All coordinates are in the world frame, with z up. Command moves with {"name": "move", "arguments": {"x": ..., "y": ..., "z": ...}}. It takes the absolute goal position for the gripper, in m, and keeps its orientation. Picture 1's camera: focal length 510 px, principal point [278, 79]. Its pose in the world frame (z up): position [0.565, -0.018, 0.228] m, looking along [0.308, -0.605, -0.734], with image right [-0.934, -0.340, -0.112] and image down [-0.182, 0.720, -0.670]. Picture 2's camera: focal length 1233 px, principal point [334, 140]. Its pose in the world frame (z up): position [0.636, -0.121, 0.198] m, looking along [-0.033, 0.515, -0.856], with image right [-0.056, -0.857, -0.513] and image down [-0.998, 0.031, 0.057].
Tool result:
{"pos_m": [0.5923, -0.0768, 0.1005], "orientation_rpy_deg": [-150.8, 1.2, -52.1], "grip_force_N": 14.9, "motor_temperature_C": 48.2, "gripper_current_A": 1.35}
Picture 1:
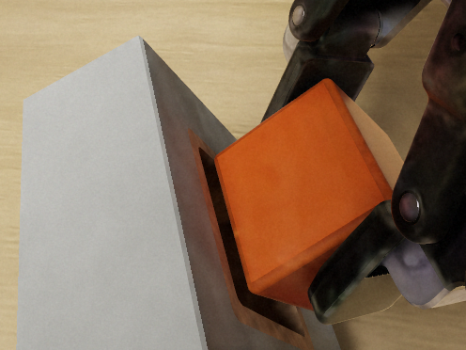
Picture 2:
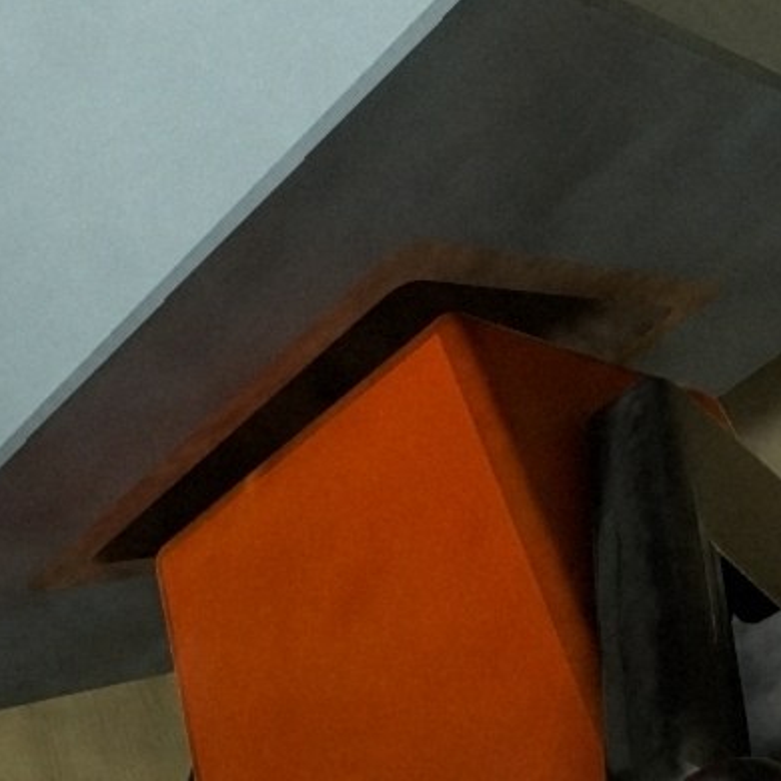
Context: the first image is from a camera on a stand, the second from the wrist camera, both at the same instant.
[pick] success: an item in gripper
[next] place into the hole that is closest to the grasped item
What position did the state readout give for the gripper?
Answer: [0.5923, -0.0768, 0.1005]

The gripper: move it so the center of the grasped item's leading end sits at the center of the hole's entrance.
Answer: {"name": "move", "arguments": {"x": 0.5957, "y": -0.0735, "z": 0.1025}}
